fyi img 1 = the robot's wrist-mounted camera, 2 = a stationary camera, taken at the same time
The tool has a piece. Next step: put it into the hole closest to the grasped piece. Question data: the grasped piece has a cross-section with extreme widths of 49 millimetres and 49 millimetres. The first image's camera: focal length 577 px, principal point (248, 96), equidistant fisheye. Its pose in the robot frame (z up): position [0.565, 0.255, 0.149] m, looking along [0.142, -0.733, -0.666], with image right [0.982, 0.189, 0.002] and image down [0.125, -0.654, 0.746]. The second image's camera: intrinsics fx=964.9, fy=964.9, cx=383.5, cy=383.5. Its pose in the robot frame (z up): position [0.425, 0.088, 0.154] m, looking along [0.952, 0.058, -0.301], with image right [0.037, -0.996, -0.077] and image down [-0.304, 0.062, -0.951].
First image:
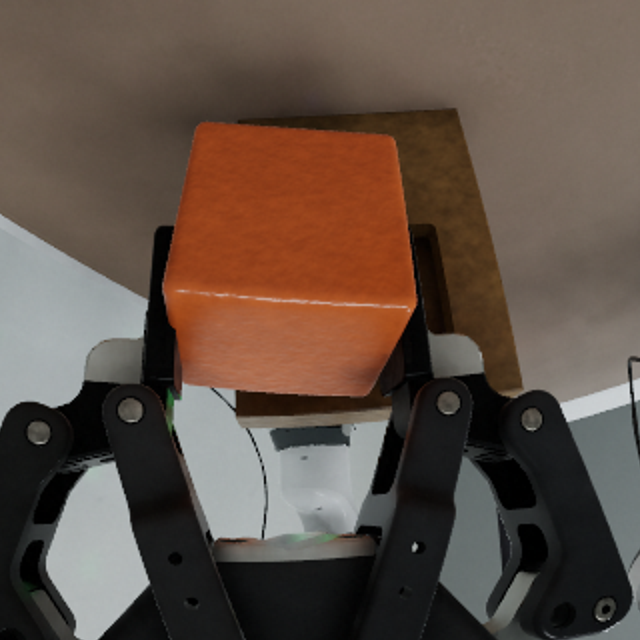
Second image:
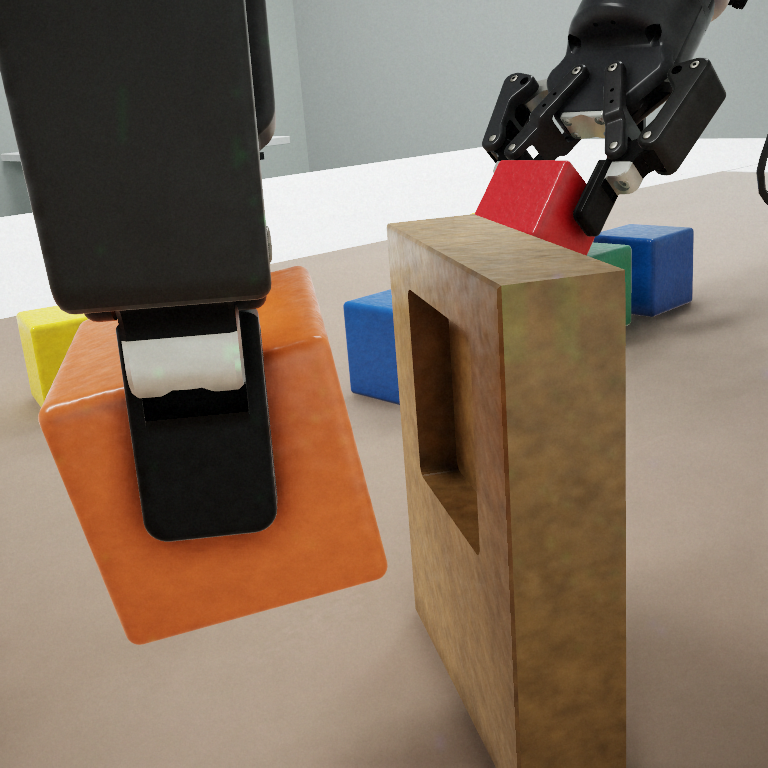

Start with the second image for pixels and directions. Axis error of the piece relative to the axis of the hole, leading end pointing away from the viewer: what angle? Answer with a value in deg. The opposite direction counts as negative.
-8
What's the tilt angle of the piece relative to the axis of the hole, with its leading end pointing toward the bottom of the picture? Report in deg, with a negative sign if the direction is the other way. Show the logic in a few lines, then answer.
Leading end at (346, 409)
30 mm back along its center line: (196, 449)
If it were straight, that would be at (191, 432)
The difference has a component of 17.9 px toward the bottom of the picture
At about 5.22 px/mm, that's 17.9 / 5.22 = 3.4 mm
Its back end leans asin(3.4 / 30) = 7° that way, so its leading end points toward the top of the picture
Answer: -7
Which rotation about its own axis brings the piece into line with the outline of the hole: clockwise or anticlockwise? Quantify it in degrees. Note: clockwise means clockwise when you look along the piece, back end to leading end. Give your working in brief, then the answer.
Across its leading end, its midline runs from (316, 294) to (374, 514)
Matched to the hole, that would run from (315, 292) to (375, 518)
So it's rolled about 5° clockwise
Answer: 5 deg anticlockwise
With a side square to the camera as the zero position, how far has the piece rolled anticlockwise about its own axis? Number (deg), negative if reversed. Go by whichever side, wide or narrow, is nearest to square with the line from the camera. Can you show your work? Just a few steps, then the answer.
Across its leading end, its midline runs from (316, 294) to (374, 514)
Square to the camera, that would run from (314, 290) to (378, 529)
So it's rolled about 24° clockwise
Answer: -24
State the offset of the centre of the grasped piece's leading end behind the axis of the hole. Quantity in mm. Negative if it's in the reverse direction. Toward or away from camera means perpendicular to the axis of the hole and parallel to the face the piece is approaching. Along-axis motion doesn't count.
-34.1
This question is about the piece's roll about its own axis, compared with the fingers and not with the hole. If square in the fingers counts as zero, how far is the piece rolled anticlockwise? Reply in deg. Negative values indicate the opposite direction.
-5
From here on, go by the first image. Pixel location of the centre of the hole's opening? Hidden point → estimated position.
(373, 294)
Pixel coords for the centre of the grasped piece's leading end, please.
(279, 314)
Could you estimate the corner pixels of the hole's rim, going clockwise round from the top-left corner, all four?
(292, 232), (434, 222), (458, 359), (299, 373)
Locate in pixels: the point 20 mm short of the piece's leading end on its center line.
(284, 275)
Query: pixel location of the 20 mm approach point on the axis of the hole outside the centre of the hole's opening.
(380, 269)
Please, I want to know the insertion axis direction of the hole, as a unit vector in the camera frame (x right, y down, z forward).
[0.07, 0.66, 0.74]
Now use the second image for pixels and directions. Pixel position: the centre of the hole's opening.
(441, 413)
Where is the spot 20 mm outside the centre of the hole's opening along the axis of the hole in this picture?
(358, 426)
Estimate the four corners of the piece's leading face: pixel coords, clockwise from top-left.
(306, 261), (327, 336), (392, 579), (359, 461)
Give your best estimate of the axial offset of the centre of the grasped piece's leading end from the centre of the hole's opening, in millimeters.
27.1
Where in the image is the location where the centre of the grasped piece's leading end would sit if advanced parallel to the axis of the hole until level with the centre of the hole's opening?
(479, 390)
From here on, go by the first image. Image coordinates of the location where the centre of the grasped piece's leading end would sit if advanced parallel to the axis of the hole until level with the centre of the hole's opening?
(281, 342)
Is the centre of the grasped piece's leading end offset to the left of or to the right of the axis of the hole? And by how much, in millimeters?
27.0 mm left
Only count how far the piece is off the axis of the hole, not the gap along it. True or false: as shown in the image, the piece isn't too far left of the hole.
False
